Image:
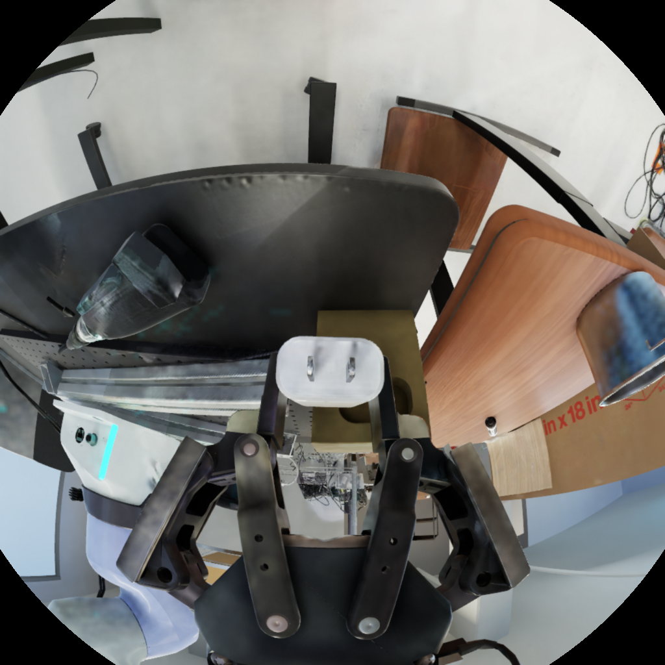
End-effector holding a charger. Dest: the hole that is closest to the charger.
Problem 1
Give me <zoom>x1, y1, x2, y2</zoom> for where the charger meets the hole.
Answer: <zoom>230, 240, 480, 490</zoom>
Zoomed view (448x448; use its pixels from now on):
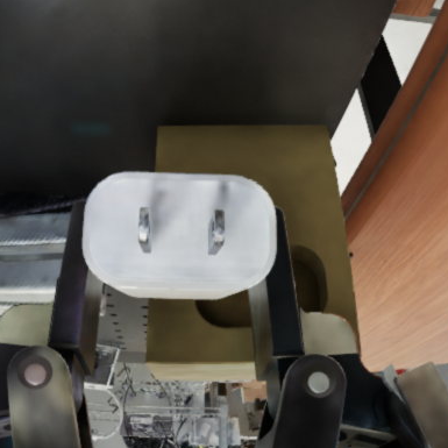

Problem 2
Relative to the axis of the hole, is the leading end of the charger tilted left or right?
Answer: Left

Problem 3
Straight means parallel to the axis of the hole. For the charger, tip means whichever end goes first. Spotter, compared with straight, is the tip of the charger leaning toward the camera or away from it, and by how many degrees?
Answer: Away from the camera, 16°

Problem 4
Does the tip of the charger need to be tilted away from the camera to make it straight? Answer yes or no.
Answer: no

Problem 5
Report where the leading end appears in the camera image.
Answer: (176, 258)

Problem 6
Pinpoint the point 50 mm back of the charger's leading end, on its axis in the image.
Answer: (180, 227)

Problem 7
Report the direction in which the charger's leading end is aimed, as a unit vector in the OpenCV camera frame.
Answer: [-0.03, 0.30, 0.95]

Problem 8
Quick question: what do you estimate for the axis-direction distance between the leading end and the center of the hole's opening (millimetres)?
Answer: 17 mm

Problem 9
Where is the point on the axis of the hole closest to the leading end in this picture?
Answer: (267, 265)

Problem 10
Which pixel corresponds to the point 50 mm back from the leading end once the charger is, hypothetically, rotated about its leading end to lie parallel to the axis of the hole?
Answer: (163, 161)

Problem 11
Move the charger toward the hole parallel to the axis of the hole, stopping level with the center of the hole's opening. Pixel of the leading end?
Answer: (179, 278)
